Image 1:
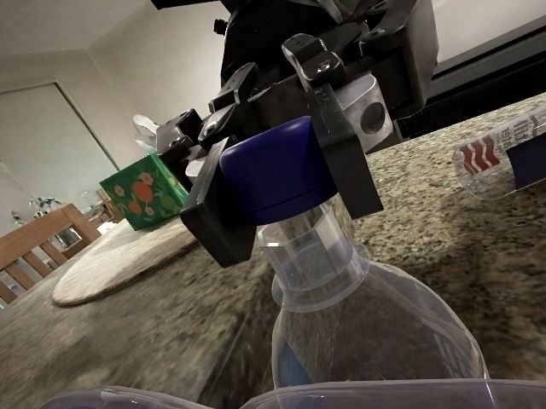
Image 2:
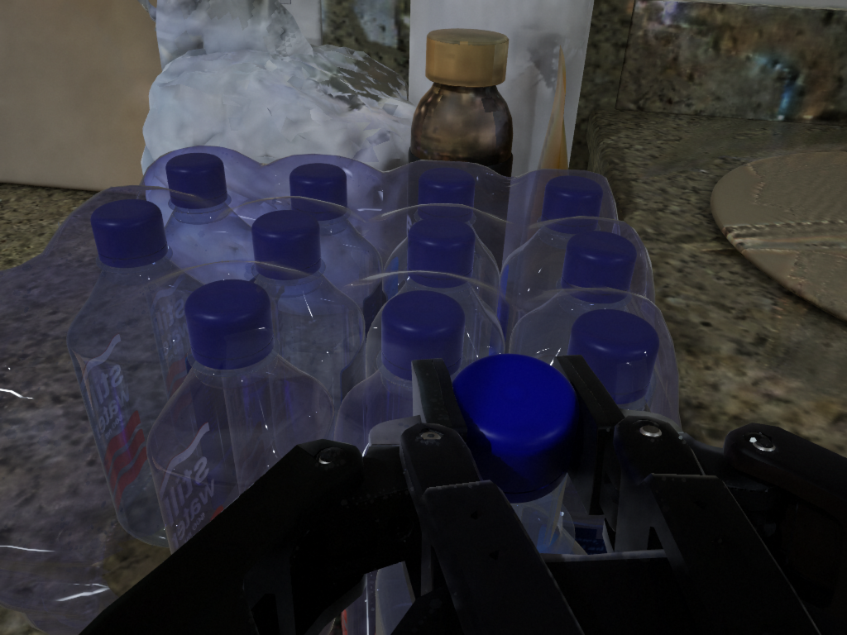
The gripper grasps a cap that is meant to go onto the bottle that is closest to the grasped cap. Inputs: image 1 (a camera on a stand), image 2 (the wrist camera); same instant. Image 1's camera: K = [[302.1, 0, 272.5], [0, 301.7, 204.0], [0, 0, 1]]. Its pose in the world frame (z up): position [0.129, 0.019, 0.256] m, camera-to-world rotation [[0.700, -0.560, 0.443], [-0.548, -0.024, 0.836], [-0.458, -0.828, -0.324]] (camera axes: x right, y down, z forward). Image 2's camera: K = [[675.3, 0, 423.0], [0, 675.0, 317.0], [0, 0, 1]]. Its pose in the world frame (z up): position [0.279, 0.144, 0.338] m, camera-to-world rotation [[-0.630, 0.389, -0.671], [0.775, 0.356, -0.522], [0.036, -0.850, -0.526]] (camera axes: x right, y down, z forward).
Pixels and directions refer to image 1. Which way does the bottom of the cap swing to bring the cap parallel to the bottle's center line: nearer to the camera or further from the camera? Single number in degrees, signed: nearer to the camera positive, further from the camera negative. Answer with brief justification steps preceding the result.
If it were straight, the cap would be seen about 70° from end-on
It's seen about 77° from end-on
Its tail end leans 77 - 70 = 7° further from the camera, so its bottom points nearer to the camera
Answer: -7

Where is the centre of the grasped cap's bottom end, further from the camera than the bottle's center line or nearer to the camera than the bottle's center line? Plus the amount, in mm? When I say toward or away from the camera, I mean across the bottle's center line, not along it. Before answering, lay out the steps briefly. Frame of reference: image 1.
Image 1: bottom at (293, 202), bottle at (292, 221)
Image 2: bottom at (507, 451), bottle at (518, 470)
Let g be the gap along the axis, d the offset away from image 1's camera, and s the offset to the right in image 1
s ≈ 3.0 mm
In image 1 it looks 4.6 mm out along the axis: 0.92 g + 0.4 d - 0.01 s = 4.6
In image 2 it looks 3.9 mm out along the axis: 0.72 g - 0.58 d - 0.38 s = 3.9
Solving: g = 5.7 mm, d = -1.6 mm
Answer: Nearer, 1.6 mm

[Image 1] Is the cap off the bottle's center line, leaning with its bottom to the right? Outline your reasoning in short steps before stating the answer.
Bottom at (293, 202)
20 mm back along its center line: (265, 135)
If it were straight, that would be at (259, 138)
The difference has a component of 7.3 px to the right
At about 3.79 px/mm, that's 7.3 / 3.79 = 1.9 mm
Its tail end leans asin(1.9 / 20) = 5° that way, so its bottom points to the left
Answer: No
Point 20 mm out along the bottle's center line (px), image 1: (259, 162)
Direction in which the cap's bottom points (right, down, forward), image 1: [0.38, 0.90, 0.20]
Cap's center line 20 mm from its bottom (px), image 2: (513, 394)
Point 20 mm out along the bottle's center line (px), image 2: (528, 406)
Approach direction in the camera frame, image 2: [-0.04, 0.85, 0.53]
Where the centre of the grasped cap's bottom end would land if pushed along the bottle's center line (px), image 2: (504, 469)
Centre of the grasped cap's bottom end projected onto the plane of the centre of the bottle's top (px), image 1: (302, 218)
